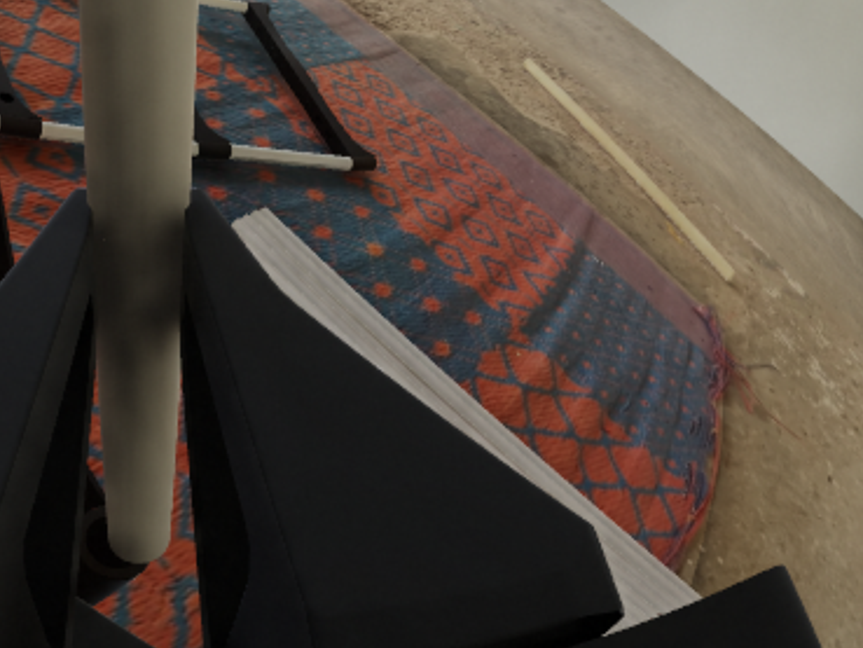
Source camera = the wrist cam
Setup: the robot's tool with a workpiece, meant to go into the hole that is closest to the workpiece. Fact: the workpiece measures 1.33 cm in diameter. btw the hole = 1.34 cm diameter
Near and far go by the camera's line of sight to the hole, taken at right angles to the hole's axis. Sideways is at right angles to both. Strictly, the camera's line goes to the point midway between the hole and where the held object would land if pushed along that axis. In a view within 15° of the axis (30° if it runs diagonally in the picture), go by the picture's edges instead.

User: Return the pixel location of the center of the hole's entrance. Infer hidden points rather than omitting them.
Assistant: (113, 542)
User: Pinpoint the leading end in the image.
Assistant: (139, 537)
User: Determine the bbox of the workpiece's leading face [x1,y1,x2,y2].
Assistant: [108, 512, 169, 563]
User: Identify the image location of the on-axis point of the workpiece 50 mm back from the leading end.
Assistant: (138, 418)
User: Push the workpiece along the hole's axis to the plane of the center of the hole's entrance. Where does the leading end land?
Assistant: (127, 547)
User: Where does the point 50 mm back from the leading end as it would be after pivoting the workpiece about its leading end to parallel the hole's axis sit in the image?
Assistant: (253, 431)
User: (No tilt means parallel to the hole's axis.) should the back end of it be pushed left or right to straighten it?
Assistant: right
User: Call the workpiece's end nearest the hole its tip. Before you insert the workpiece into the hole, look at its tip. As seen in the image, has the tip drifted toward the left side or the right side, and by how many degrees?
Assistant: The right side, 18 degrees
